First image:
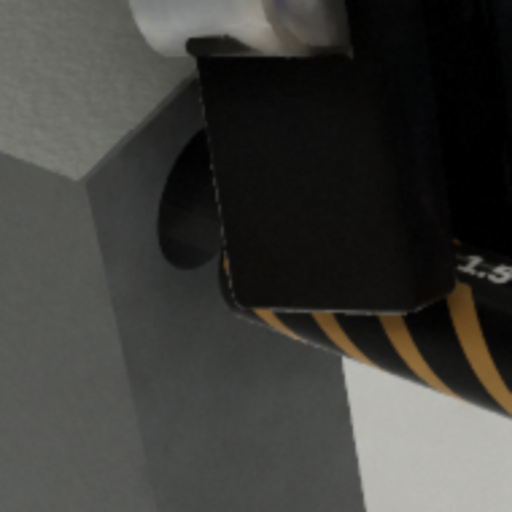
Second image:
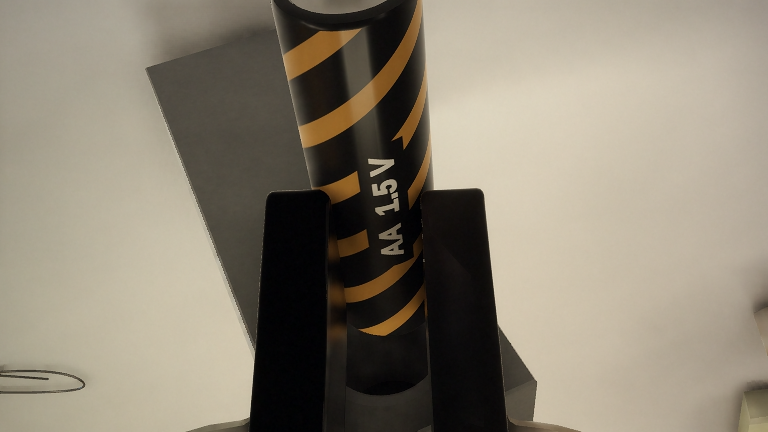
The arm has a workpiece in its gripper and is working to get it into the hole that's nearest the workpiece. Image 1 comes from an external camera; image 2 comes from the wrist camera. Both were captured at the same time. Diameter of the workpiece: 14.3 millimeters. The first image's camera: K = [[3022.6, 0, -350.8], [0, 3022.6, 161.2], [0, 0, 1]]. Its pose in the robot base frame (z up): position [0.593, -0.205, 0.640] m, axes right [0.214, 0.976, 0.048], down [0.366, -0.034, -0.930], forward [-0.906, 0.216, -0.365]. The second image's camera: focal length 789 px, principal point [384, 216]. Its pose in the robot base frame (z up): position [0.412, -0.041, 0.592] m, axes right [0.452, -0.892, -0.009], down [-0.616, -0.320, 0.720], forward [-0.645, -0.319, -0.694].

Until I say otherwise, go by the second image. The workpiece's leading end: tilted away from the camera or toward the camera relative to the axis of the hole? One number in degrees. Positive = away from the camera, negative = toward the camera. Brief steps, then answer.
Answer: Leading end at [388, 296]
30 mm back along its center line: [365, 131]
If it were straight, that would be at [368, 128]
The difference has a component of 2.4 px toward the camera
At about 5.77 px/mm, that's 2.4 / 5.77 = 0.4 mm
Its back end leans asin(0.4 / 30) = 1° that way, so its leading end points away from the camera
Answer: 1
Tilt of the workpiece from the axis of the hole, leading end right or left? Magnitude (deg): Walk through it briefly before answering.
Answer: Leading end at [388, 296]
30 mm back along its center line: [365, 131]
If it were straight, that would be at [368, 128]
The difference has a component of 3.7 px left
At about 9.02 px/mm, that's 3.7 / 9.02 = 0.4 mm
Its back end leans asin(0.4 / 30) = 1° that way, so its leading end points right
Answer: Right, 1°
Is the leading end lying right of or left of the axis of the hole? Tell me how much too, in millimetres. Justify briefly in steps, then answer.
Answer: Leading end at [388, 296], hole at [382, 345]
Gap along the axis ≈ 7.7 mm
Pushed straight in, it lands at [392, 329]
Its miss has a component of 12.1 px right
Scale that way ≈ 6.94 px/mm
Offset = 12.1 / 6.94 = 1.7 mm
Answer: Right, 1.7 mm
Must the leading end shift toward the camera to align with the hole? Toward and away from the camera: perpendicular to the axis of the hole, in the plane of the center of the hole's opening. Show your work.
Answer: The second image: leading end at [388, 296], hole at [382, 345]
The first image: leading end at [257, 247], hole at [206, 194]
Let g be the gap along the axis, d the offset away from the second image's camera, and s the offset to the right in the second image
s ≈ 1.7 mm
In the second image it looks 6.6 mm out along the axis: 0.57 g + 0.82 d - 0.01 s = 6.6
In the first image it looks 6.5 mm out along the axis: 0.85 g + 0.27 d - 0.45 s = 6.5
Solving: g = 7.7 mm, d = 2.7 mm
Answer: Yes
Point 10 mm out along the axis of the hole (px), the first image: [288, 225]
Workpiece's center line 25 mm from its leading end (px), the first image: [476, 325]
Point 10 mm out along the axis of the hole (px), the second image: [376, 302]
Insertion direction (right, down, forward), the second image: [0.08, 0.69, 0.72]
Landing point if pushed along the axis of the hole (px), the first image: [195, 224]
